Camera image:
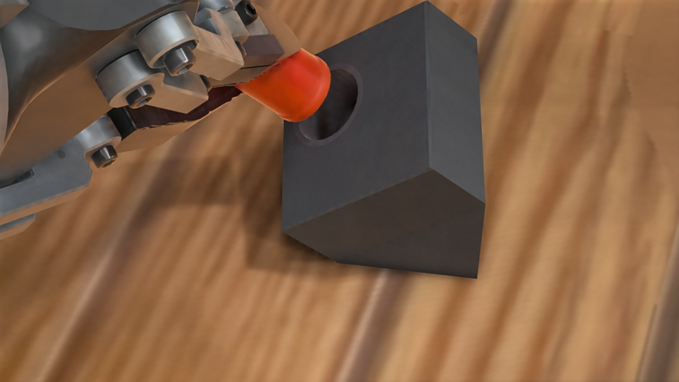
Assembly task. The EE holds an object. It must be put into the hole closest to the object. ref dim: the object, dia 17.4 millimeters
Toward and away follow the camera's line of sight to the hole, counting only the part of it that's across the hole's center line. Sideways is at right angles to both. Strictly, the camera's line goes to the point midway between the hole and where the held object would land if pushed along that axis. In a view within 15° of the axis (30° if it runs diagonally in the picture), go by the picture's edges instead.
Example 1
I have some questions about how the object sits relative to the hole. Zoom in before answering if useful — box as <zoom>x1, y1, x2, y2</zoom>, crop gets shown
<zoom>240, 10, 390, 160</zoom>
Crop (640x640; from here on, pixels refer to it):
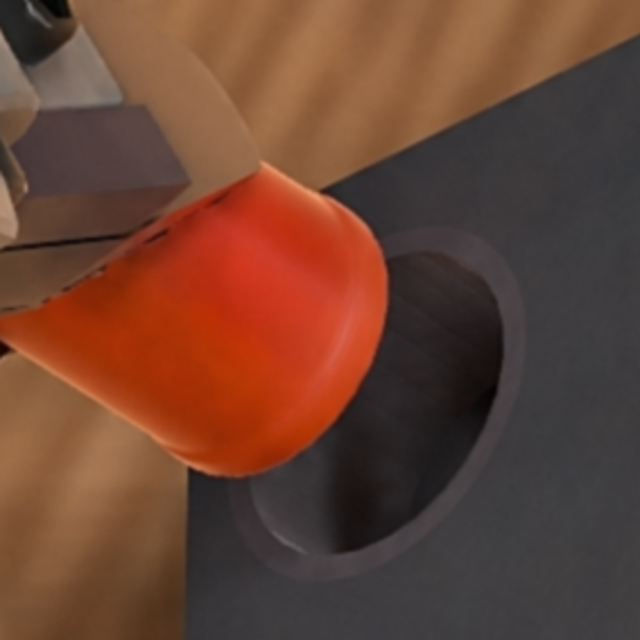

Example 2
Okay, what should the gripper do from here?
It's lined up and straight, so guide it straight in.
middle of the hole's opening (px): (374, 402)
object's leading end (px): (275, 341)
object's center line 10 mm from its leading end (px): (161, 269)
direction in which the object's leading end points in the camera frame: [0.63, 0.37, 0.68]
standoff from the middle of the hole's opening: 8.6 mm
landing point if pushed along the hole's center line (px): (370, 404)
